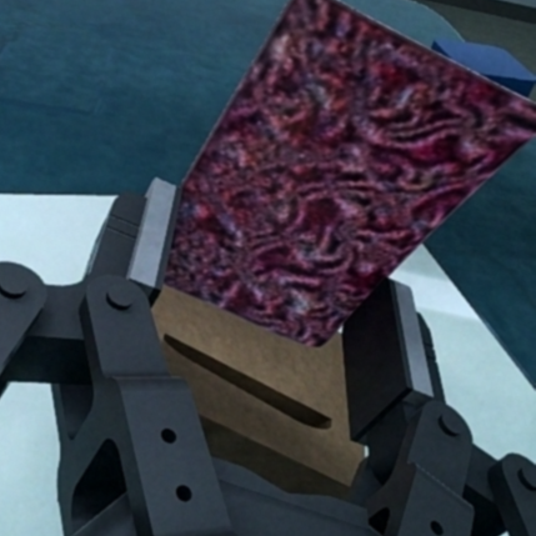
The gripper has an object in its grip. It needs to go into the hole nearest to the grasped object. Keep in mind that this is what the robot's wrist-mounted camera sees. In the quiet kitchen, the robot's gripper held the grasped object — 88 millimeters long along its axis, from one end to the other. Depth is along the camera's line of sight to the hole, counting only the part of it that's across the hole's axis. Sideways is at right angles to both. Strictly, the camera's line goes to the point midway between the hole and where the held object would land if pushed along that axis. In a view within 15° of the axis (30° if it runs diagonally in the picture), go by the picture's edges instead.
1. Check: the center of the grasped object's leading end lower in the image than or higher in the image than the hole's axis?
higher
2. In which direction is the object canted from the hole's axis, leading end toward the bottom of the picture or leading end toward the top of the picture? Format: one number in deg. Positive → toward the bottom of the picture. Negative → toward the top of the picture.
8
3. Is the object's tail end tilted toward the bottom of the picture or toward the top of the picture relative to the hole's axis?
up
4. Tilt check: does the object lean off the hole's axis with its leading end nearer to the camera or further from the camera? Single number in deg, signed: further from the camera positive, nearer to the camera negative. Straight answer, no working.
4
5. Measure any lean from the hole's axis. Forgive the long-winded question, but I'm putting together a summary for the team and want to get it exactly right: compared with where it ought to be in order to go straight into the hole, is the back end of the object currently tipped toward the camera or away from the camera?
Toward
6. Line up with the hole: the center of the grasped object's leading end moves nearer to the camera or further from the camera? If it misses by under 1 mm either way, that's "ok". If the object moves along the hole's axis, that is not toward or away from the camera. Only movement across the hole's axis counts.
further
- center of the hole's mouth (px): [250, 387]
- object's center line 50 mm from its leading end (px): [328, 188]
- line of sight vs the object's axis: 44 degrees
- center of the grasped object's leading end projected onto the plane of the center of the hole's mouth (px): [195, 340]
